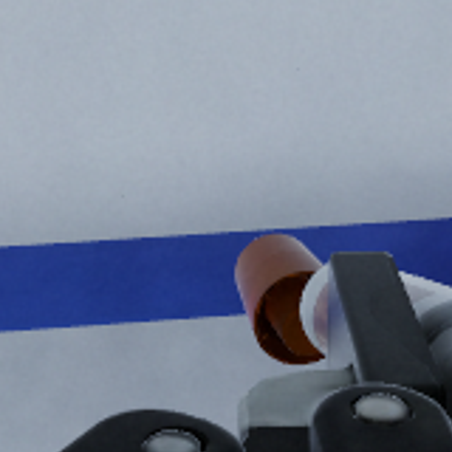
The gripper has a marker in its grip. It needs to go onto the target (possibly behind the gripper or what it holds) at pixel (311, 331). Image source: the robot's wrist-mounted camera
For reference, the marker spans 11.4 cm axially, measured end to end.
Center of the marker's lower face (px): (351, 309)
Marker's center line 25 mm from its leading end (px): (375, 323)
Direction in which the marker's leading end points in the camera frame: [-0.01, 0.02, 1.00]
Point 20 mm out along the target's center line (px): (342, 384)
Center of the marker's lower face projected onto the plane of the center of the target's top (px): (344, 298)
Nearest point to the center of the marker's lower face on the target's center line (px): (318, 343)
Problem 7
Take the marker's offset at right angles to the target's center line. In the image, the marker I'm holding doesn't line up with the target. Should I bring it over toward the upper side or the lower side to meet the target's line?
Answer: lower
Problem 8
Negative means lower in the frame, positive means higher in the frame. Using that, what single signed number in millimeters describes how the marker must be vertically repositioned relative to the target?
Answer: -6 mm
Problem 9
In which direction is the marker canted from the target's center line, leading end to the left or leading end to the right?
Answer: Right
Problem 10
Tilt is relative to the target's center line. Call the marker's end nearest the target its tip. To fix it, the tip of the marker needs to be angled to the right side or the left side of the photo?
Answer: It needs to be angled to the left side.
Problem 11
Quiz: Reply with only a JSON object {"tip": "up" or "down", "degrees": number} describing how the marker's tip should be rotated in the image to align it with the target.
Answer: {"tip": "up", "degrees": 20}
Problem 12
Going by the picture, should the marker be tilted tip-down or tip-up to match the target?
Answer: tip-up
